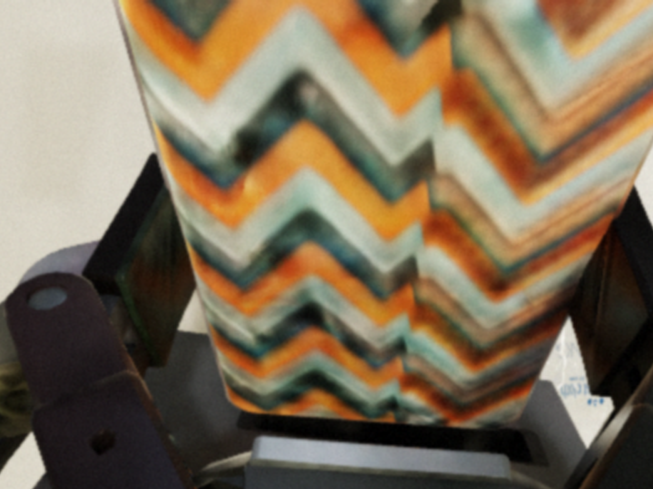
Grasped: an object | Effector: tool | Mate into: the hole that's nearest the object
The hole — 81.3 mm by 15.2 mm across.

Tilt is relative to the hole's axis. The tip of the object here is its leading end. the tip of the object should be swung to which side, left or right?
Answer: left
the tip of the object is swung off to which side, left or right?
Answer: right
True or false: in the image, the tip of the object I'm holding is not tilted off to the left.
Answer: True
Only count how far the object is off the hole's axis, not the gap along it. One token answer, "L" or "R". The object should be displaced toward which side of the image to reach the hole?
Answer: R
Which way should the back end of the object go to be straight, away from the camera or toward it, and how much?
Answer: Away from the camera, 17 degrees.
